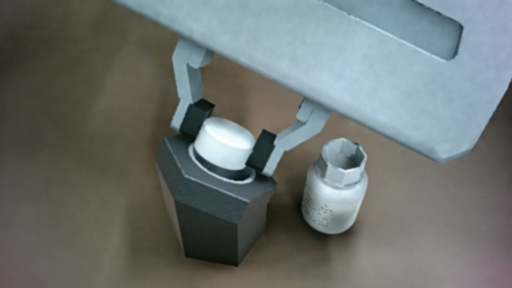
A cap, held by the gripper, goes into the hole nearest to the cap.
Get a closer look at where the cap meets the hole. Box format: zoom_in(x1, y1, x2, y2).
zoom_in(160, 90, 280, 210)
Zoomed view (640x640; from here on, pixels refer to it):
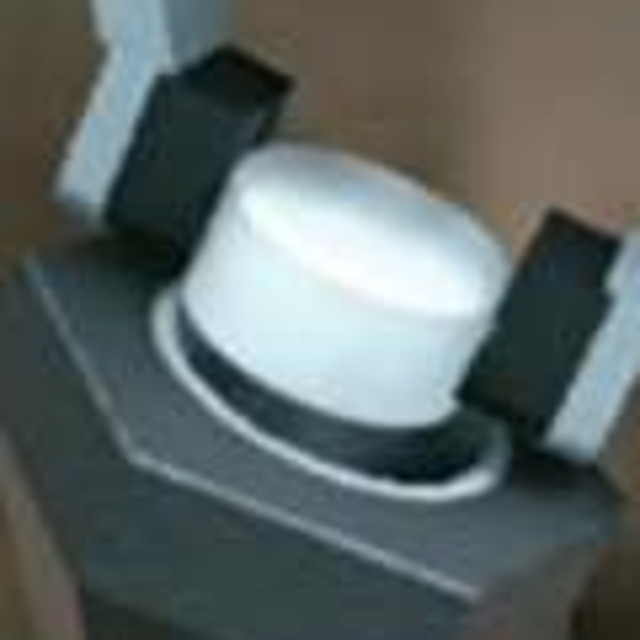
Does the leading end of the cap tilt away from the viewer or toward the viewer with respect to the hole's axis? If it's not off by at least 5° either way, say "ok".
ok
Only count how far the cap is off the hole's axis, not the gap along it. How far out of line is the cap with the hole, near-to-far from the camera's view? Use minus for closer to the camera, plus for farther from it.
+4.1 mm
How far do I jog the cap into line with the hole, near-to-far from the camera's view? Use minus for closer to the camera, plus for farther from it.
-4.1 mm
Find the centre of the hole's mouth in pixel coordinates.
(335, 378)
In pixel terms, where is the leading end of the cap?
(323, 341)
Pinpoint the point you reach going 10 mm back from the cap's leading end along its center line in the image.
(362, 256)
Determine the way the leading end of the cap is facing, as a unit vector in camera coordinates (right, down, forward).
[-0.41, 0.83, 0.37]
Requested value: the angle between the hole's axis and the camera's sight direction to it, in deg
64°
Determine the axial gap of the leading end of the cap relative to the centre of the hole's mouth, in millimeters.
1.0 mm
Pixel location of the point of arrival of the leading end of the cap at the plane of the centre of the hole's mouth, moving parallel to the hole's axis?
(319, 350)
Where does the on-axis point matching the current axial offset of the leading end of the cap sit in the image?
(339, 369)
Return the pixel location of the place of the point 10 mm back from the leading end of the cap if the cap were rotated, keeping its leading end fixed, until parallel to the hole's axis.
(364, 257)
